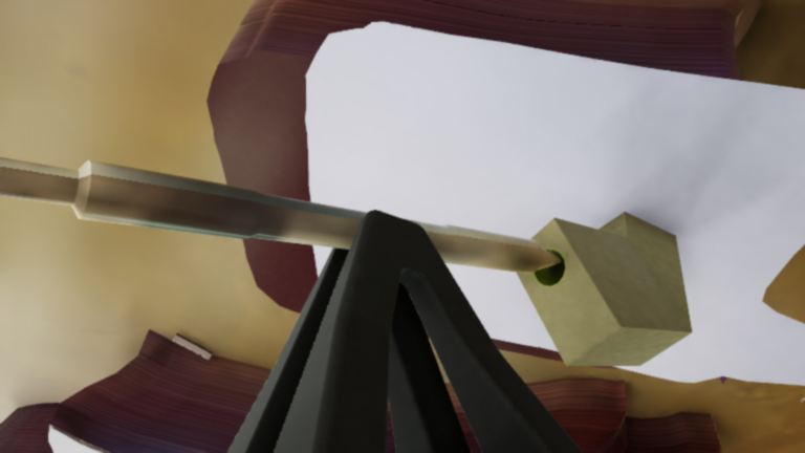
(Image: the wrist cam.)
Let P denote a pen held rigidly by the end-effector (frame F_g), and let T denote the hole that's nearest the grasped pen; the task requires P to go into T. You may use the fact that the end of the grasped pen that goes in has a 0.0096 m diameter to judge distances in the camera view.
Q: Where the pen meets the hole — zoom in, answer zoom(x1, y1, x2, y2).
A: zoom(460, 170, 620, 330)
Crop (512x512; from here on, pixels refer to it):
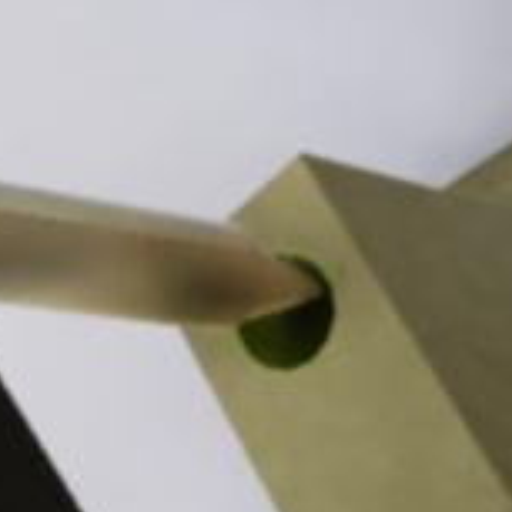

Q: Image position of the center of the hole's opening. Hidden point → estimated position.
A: (284, 311)

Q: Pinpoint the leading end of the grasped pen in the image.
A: (317, 291)

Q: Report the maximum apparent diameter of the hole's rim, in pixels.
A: 117 px

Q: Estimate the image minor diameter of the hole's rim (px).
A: 97 px

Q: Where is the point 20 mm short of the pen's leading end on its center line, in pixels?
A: (168, 268)

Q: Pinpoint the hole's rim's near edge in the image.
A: (334, 321)

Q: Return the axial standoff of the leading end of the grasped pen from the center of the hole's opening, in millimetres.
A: 0.8 mm

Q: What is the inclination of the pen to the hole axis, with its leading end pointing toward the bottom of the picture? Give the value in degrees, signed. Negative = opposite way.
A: -1

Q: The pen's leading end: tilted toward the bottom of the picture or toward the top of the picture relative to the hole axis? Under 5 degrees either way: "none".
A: none

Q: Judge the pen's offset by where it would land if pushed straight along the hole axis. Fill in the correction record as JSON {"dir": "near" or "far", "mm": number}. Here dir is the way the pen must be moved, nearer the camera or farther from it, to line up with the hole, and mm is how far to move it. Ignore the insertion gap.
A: {"dir": "far", "mm": 3.7}

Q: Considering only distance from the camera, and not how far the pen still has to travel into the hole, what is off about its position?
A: It is too close to the camera

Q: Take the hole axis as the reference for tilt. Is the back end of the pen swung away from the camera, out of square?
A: Yes

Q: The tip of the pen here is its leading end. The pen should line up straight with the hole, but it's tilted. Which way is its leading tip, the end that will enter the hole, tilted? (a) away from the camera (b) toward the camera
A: b
